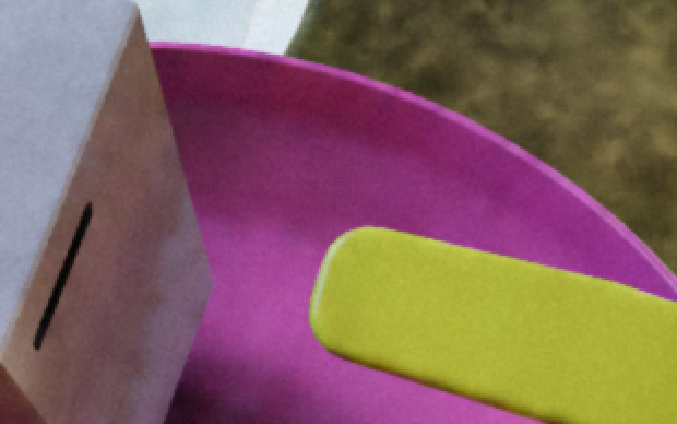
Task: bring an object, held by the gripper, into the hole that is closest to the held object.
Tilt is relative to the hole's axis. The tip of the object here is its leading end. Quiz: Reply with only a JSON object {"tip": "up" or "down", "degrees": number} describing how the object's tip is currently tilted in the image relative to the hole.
{"tip": "down", "degrees": 2}
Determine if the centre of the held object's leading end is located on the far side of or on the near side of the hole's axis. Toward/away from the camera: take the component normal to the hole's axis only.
Far side
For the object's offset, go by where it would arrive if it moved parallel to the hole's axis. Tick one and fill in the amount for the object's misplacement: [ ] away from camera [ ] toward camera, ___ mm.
Away from camera, 2.5 mm
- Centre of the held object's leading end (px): [316, 280]
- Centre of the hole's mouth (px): [63, 275]
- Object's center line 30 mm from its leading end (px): [601, 361]
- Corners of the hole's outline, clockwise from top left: [88, 198], [94, 210], [38, 353], [31, 343]
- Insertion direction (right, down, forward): [-0.94, -0.31, 0.16]
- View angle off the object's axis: 83°
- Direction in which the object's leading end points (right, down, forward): [-0.95, -0.28, 0.16]
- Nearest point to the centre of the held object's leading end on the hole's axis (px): [291, 349]
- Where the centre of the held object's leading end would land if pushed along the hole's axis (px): [90, 208]
